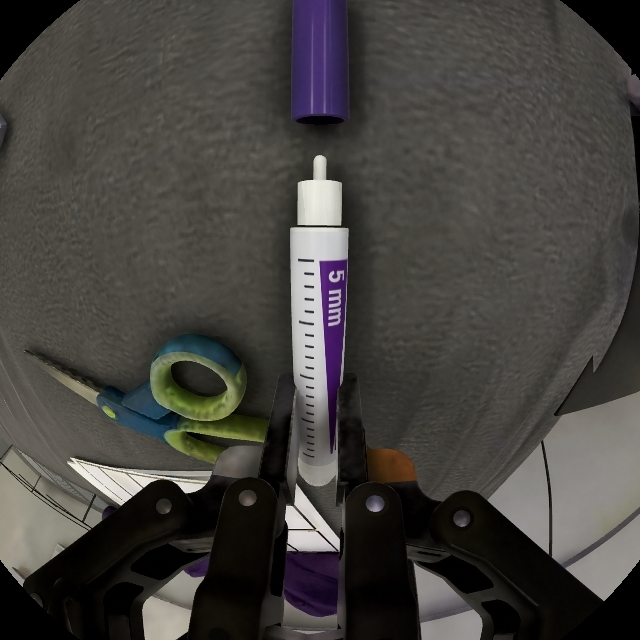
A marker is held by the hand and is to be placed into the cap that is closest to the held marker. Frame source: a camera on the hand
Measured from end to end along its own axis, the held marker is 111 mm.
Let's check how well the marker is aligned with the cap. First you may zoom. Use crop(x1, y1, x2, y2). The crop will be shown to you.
crop(160, 50, 440, 330)
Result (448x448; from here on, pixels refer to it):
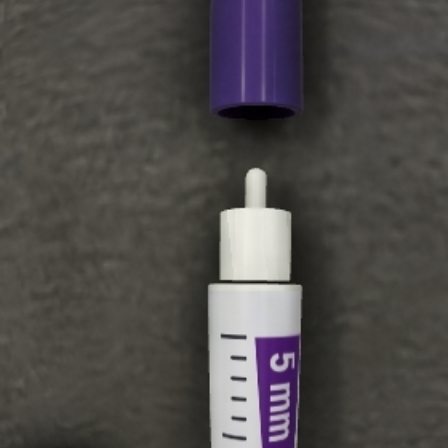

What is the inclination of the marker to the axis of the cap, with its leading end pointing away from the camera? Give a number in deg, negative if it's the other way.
11
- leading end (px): (256, 168)
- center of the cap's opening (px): (256, 112)
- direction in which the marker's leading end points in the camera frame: [0.01, -0.94, -0.33]
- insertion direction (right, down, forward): [0.00, -0.87, -0.50]
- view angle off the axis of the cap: 78°
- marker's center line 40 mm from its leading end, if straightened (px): (256, 390)
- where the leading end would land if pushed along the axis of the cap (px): (256, 111)
